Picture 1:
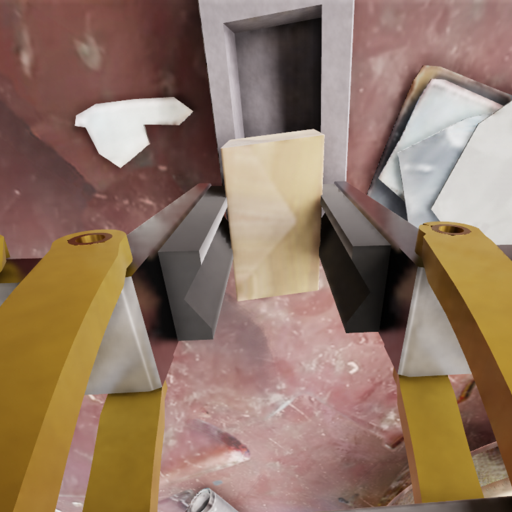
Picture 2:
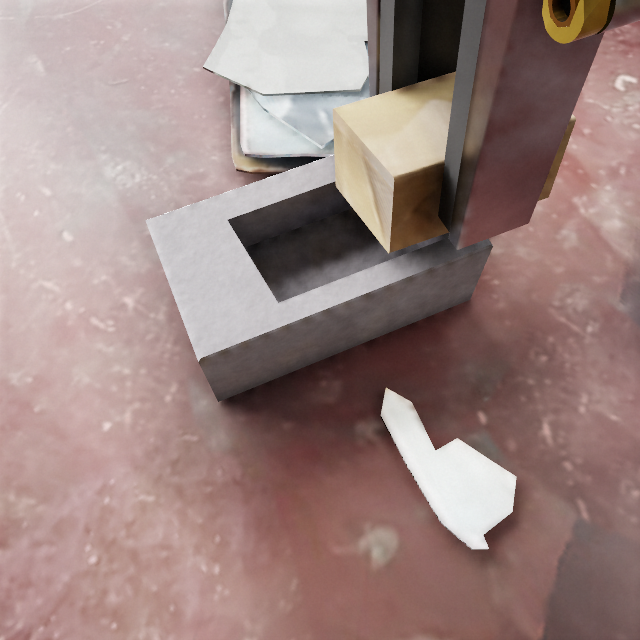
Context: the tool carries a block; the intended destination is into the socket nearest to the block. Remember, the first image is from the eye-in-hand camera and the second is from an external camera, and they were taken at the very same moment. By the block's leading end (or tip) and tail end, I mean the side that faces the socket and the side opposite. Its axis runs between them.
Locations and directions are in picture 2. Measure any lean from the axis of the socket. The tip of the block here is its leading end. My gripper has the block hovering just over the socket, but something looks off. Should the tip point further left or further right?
Further left.

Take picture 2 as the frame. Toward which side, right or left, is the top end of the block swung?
left

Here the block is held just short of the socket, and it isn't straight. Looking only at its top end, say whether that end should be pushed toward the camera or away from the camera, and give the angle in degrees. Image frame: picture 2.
Toward the camera, 7°

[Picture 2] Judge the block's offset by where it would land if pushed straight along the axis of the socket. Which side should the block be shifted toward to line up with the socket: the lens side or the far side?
the lens side

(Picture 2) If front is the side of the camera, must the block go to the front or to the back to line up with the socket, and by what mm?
To the front, 15.5 mm.

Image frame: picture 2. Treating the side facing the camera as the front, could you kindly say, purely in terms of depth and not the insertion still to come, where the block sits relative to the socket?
Behind it

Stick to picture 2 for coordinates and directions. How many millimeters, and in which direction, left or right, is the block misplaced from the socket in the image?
28.6 mm, right

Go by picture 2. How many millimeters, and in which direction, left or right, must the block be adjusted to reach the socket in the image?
28.6 mm, left
